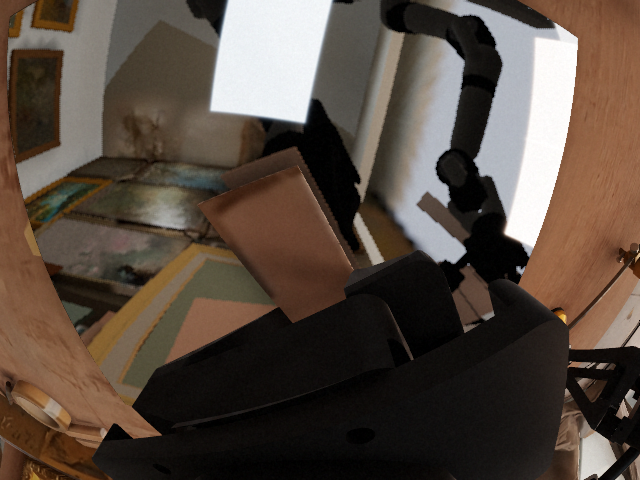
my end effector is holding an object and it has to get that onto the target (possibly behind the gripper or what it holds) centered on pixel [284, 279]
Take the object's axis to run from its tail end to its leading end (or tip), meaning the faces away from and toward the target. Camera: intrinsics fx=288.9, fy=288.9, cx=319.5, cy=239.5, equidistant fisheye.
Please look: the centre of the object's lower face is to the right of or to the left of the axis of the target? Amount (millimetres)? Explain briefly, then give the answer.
Leading end at (313, 288), target at (284, 279)
Gap along the axis ≈ 22.0 mm
Pushed straight on, it lands at (310, 263)
Its miss has a component of 27.1 px to the right
Scale that way ≈ 1.85 px/mm
Offset = 27.1 / 1.85 = 14.6 mm
Answer: Right, 14.6 mm

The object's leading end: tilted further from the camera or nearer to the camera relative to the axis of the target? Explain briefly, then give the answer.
Leading end at (313, 288)
10 mm back along its center line: (315, 301)
If it were straight, that would be at (315, 302)
The difference has a component of 0.9 px nearer to the camera
At about 1.71 px/mm, that's 0.9 / 1.71 = 0.5 mm
Its tail end leans asin(0.5 / 10) = 3° that way, so its leading end points further from the camera
Answer: Further

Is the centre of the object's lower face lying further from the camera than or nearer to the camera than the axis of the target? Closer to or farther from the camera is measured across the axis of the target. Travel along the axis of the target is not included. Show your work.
Leading end at (313, 288), target at (284, 279)
Gap along the axis ≈ 22.0 mm
Pushed straight on, it lands at (310, 263)
Its miss has a component of 15.3 px nearer to the camera
Scale that way ≈ 1.52 px/mm
Offset = 15.3 / 1.52 = 10.1 mm
Answer: Nearer

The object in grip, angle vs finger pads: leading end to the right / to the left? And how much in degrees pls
Can't tell exactly from this view: somewhere between 13° left and 19° right. A closer look or another angle would help.

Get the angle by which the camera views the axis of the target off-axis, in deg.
36°

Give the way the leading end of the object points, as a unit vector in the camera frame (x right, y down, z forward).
[-0.09, -0.43, 0.90]

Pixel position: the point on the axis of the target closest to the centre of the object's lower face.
(283, 306)

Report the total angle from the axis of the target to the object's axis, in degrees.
3°
